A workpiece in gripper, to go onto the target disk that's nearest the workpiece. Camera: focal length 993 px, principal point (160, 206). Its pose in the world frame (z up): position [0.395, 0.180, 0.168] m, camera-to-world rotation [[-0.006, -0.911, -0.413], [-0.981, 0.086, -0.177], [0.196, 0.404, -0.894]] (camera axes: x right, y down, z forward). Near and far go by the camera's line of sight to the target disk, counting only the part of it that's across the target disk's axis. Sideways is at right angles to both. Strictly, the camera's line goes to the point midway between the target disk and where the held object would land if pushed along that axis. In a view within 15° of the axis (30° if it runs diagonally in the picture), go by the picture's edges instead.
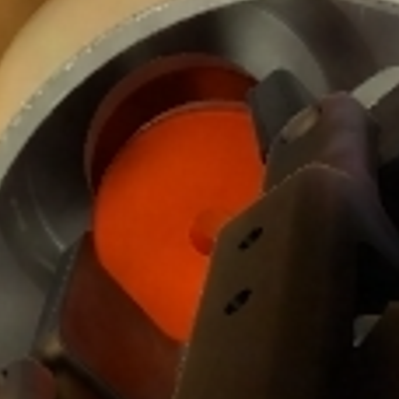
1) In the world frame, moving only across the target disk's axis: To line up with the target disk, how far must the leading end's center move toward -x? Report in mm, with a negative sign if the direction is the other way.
-0.2

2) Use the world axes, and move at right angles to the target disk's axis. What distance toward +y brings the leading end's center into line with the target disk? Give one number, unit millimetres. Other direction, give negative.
-0.7

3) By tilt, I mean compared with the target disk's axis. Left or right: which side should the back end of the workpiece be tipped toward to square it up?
Right

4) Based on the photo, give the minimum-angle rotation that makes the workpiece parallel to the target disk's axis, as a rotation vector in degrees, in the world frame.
[19, -11, 0]

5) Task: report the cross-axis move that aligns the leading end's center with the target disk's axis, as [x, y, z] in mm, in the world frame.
[0.2, -0.7, 0.0]

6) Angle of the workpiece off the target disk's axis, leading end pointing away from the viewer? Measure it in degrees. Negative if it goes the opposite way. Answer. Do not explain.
18.7

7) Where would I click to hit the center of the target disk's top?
(197, 171)

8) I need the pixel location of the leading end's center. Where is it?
(219, 216)

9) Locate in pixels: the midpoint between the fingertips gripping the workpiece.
(213, 209)

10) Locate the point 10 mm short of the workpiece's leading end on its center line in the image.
(214, 232)

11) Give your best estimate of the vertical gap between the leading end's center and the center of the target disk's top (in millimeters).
18.2

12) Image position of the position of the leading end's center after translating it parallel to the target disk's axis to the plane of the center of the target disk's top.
(193, 172)

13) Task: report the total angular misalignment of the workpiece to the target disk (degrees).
21.5
